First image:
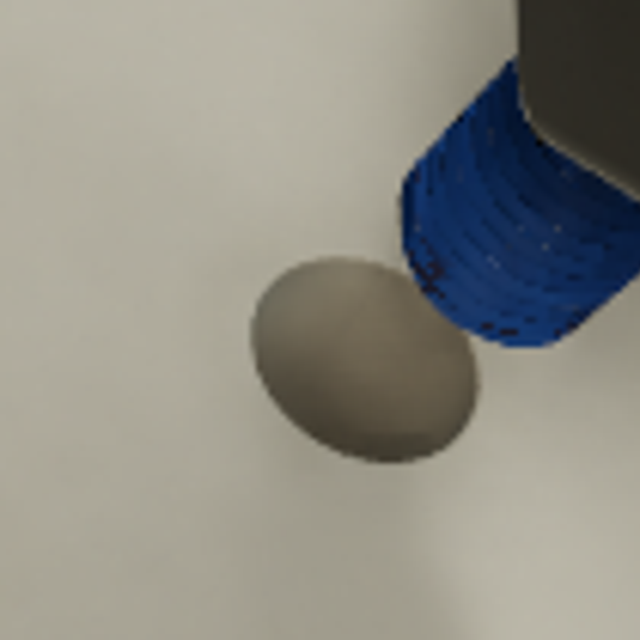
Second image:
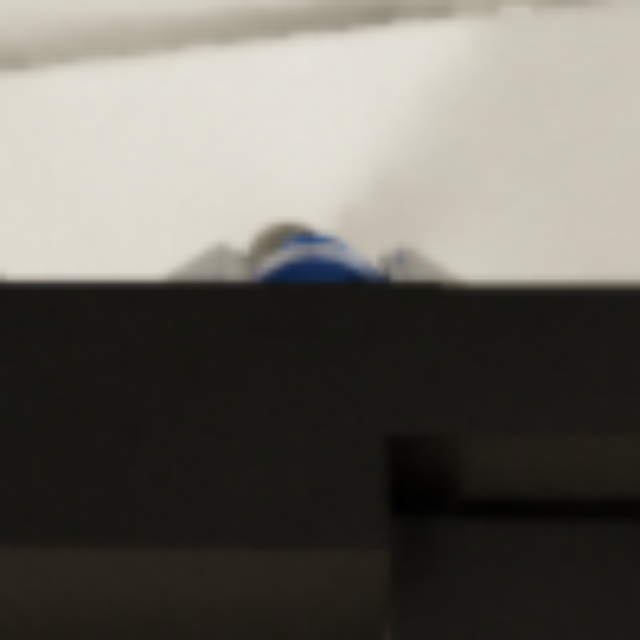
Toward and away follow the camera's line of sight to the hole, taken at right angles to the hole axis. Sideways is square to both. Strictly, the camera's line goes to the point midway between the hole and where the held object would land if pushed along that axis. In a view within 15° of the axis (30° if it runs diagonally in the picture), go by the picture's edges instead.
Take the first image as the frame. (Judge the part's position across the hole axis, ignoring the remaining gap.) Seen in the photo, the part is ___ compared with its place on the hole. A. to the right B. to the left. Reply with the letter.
A

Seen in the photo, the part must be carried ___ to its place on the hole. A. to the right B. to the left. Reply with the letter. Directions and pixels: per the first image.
B

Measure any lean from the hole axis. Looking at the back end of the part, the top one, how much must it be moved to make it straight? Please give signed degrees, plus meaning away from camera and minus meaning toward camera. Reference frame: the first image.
+6.9°

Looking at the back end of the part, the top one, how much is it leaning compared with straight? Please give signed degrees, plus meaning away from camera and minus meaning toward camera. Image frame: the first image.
-6.9°

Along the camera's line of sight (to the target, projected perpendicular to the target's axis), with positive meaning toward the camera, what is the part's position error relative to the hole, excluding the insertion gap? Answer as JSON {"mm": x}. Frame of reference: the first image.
{"mm": -1}

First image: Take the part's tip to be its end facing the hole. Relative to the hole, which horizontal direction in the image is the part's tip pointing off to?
Left
